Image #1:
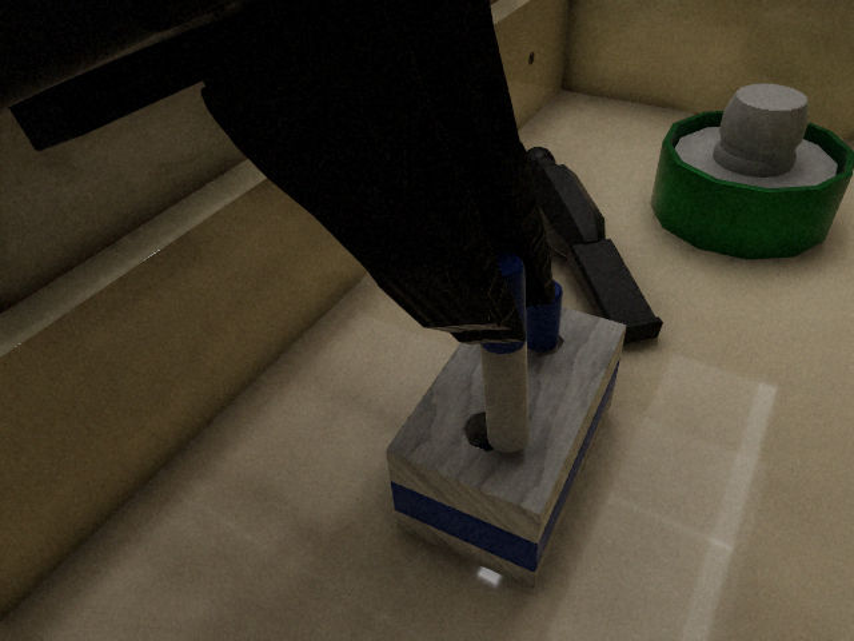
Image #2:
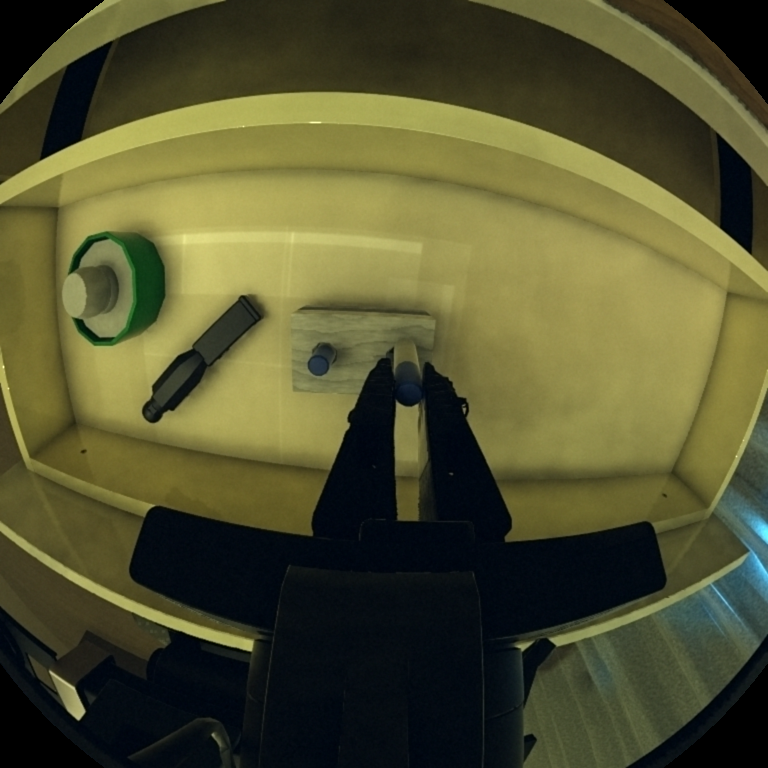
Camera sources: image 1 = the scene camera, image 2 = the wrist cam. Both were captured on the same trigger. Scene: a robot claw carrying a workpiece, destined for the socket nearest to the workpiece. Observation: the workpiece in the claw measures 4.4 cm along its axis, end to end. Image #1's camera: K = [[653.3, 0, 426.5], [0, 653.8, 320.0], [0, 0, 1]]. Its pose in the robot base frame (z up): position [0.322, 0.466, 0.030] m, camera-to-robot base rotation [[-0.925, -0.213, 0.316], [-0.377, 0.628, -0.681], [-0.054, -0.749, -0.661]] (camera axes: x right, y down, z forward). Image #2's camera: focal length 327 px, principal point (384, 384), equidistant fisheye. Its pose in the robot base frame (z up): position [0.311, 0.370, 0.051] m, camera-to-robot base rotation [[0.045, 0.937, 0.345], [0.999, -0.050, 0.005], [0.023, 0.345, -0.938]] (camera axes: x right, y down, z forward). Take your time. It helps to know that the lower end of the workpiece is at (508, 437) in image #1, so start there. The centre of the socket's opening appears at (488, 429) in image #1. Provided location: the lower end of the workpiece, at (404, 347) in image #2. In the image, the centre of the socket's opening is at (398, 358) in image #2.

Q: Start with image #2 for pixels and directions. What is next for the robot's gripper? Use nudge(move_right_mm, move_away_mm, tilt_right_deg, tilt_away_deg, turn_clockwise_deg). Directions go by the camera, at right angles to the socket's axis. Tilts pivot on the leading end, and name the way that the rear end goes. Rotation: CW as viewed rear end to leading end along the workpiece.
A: nudge(-4.0, 4.5, 4, -4, 0)
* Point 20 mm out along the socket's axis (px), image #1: (489, 366)
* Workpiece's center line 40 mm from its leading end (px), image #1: (499, 281)
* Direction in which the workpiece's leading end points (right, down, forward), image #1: [0.11, 0.80, 0.59]
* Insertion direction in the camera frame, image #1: [0.05, 0.75, 0.66]
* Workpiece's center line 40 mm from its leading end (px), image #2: (408, 389)
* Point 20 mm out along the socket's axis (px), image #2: (401, 372)
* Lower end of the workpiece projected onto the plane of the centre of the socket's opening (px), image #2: (404, 346)
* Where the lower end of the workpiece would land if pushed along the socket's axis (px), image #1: (507, 446)
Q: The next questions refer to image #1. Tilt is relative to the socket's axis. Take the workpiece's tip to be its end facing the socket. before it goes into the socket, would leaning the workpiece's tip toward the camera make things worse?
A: yes
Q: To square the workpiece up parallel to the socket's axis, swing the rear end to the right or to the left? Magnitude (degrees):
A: Right, 4°
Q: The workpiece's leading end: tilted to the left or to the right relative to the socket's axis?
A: Right
